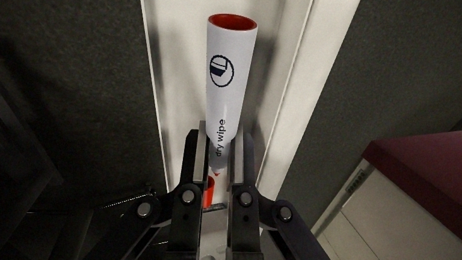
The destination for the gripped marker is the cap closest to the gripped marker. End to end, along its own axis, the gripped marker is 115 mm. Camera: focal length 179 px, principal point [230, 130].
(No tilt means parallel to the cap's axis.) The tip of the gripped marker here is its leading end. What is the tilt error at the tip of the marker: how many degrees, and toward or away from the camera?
12° away from the camera
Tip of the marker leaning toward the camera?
No
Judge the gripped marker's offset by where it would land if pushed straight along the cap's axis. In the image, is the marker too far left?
No
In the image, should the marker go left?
Yes
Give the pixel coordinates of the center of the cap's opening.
[205, 182]
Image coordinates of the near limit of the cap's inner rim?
[204, 187]
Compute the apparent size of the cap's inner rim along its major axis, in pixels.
14
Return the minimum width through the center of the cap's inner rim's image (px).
11
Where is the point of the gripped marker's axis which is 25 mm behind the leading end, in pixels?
[218, 159]
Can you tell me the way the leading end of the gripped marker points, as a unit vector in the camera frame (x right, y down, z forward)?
[-0.11, 0.67, 0.73]
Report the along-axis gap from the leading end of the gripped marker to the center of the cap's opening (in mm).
7.1
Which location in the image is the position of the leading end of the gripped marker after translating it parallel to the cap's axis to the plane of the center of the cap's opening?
[216, 181]
